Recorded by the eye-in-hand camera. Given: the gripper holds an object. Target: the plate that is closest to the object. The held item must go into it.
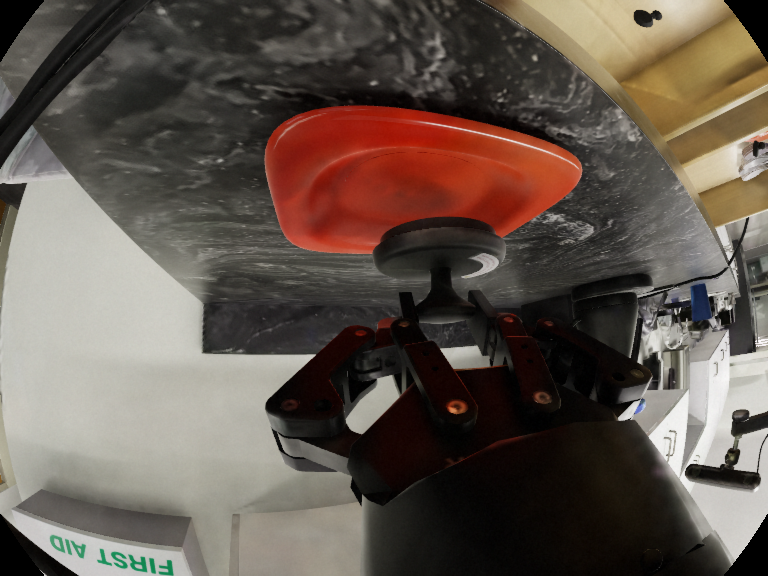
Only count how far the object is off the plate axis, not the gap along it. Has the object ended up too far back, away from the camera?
Yes
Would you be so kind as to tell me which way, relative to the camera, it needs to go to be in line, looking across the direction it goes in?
Toward the camera
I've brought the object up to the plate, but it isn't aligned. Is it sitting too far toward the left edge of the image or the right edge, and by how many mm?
The right edge, 12 mm
